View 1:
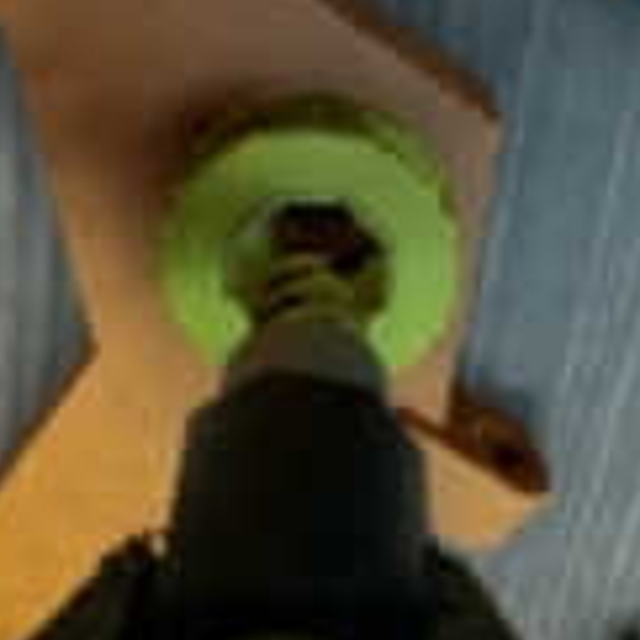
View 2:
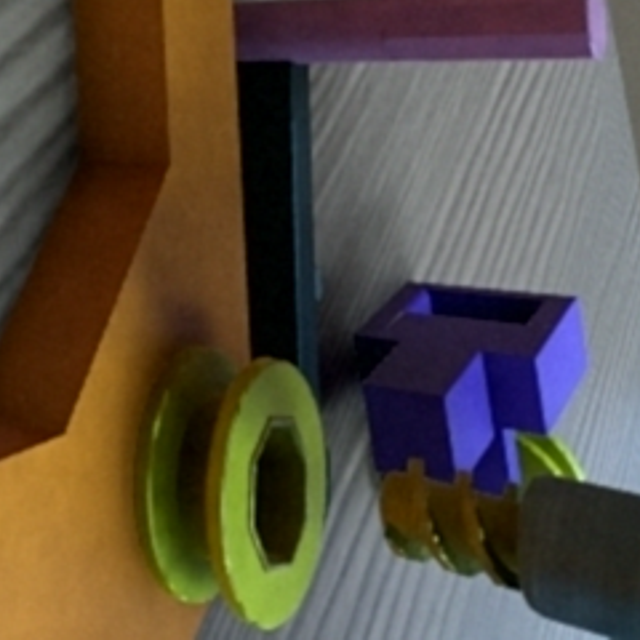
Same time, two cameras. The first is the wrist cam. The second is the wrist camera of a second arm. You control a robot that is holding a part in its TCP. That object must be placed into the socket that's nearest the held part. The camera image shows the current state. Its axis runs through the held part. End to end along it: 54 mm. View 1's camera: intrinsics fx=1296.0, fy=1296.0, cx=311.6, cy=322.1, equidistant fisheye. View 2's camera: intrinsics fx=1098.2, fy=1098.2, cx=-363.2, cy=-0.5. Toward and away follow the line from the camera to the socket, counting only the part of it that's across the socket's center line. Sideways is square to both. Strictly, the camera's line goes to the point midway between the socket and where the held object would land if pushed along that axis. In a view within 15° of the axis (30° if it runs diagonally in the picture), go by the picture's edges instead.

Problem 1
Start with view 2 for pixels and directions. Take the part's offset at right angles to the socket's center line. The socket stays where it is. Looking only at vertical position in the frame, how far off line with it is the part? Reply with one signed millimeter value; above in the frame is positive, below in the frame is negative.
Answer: +2 mm
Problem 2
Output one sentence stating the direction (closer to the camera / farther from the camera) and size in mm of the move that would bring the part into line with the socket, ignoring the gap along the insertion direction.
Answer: Move it 2 mm closer to the camera.
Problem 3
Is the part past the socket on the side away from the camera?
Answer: Yes
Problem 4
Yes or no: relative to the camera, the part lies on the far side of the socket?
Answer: Yes
